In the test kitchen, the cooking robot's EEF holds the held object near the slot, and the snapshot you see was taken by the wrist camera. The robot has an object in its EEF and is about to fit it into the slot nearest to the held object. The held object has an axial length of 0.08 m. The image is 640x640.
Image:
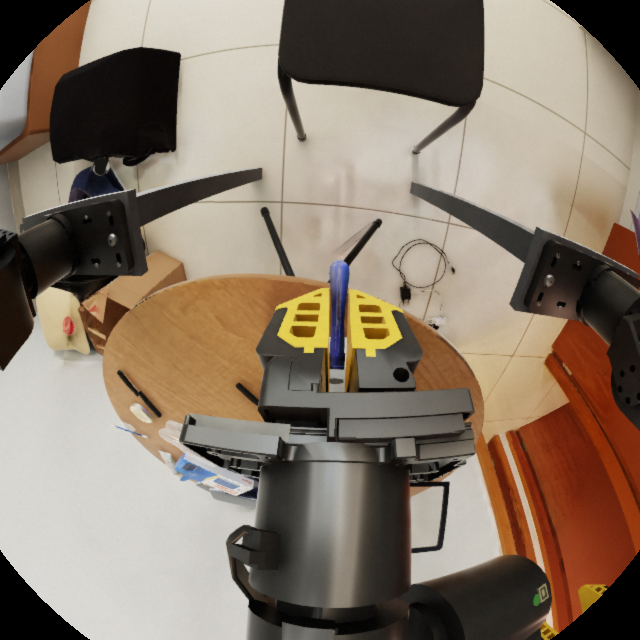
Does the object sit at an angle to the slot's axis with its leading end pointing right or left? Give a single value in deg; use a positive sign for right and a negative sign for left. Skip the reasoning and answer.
0
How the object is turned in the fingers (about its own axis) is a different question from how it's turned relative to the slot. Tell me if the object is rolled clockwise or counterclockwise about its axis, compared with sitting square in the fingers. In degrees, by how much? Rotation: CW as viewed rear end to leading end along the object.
Clockwise, 1°
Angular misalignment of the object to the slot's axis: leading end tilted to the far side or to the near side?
Far side
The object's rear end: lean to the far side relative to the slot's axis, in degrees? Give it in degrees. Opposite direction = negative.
-2
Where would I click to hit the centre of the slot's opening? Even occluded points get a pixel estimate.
(335, 381)
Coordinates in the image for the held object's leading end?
(336, 368)
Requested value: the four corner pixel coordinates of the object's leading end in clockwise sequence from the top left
(328, 366), (344, 366), (344, 369), (328, 369)
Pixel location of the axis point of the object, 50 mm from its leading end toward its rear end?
(338, 308)
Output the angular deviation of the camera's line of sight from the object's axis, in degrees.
44°
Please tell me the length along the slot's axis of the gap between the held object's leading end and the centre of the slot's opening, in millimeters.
13.5 mm
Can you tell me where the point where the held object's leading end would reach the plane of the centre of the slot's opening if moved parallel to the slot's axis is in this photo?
(335, 381)
